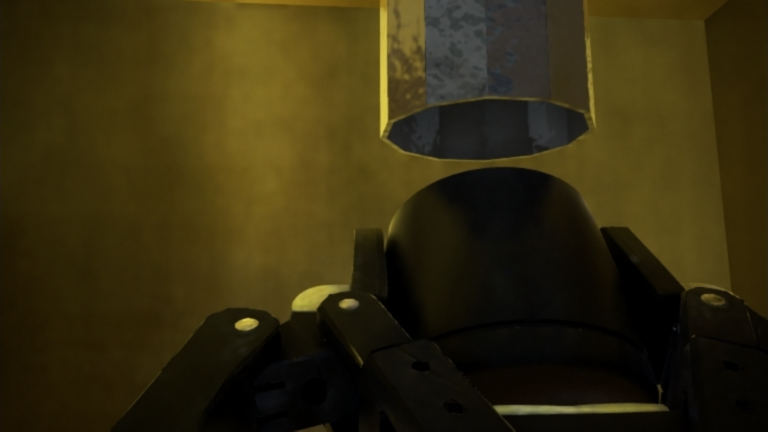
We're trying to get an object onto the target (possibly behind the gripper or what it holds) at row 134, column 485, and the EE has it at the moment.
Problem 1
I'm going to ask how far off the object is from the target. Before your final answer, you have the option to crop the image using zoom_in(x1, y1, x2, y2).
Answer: zoom_in(260, 10, 680, 430)
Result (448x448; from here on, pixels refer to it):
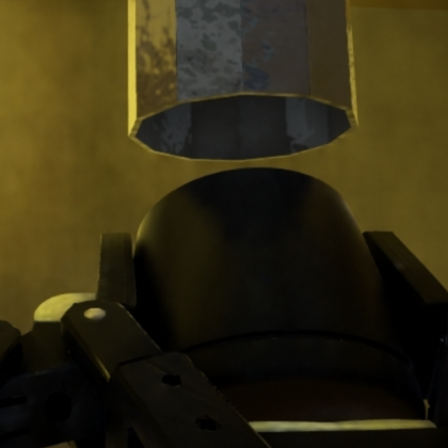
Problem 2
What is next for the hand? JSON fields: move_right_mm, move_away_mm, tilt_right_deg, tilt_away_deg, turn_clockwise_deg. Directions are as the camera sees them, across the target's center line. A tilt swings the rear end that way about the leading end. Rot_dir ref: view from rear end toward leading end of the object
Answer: {"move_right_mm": 0.3, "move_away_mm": -16.1, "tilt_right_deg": -5, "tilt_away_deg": 27, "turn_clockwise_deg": 0}
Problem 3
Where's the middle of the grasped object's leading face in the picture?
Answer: (242, 237)
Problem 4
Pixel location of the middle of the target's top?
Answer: (240, 133)
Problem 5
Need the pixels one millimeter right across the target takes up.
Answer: 4.5
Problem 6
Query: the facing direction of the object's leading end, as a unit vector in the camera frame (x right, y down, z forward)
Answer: [-0.02, -0.79, 0.62]
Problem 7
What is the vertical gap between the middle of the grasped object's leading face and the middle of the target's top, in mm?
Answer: 20.9 mm
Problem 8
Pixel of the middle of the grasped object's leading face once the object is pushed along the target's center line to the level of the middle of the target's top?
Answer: (239, 153)
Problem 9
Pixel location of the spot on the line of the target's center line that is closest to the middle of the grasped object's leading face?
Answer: (243, 225)
